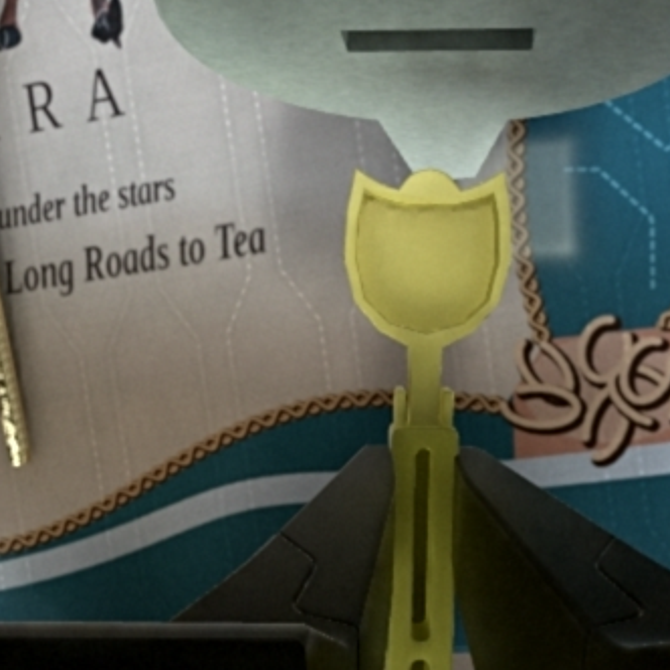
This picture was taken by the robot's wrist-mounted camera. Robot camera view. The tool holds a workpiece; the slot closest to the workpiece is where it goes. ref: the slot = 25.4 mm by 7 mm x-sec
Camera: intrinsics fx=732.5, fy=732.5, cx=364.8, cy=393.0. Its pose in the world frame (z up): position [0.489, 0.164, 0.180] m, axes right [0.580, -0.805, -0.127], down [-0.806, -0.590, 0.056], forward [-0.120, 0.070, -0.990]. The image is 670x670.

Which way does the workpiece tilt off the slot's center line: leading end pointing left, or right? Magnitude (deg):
left, 1°
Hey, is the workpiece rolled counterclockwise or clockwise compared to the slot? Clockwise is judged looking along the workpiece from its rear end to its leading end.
clockwise
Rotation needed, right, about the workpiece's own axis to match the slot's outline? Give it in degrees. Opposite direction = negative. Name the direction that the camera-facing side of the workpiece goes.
-8
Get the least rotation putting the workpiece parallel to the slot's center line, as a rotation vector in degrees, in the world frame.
[-2, 3, -1]
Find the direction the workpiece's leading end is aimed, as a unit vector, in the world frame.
[0.82, 0.57, 0.07]
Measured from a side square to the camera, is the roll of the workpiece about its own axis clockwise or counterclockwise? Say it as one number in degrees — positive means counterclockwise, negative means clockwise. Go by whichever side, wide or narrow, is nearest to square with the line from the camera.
-6
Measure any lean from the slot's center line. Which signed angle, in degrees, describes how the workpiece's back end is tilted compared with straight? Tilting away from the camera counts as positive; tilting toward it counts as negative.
+4°
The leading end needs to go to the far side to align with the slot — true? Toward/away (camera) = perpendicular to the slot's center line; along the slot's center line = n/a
no
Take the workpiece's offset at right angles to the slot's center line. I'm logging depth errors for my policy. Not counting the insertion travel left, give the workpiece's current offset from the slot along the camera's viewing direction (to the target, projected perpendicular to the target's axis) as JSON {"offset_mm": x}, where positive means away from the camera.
{"offset_mm": 2}
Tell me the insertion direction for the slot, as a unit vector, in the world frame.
[0.83, 0.55, 0.00]
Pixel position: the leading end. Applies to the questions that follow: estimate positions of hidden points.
x=428, y=171
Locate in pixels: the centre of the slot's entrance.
x=437, y=40
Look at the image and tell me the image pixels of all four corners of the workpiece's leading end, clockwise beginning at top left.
x=353, y=166, x=506, y=169, x=499, y=175, x=353, y=172
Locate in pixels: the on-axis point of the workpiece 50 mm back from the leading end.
x=420, y=524
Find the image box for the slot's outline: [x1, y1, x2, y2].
[339, 27, 537, 52]
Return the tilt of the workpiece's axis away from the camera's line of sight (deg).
81°
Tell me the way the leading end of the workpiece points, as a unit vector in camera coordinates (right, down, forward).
[0.01, -0.99, -0.13]
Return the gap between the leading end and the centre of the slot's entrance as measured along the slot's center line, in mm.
17 mm
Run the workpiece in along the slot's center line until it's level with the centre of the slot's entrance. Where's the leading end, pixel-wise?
x=433, y=45
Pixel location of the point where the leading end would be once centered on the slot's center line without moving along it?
x=432, y=168
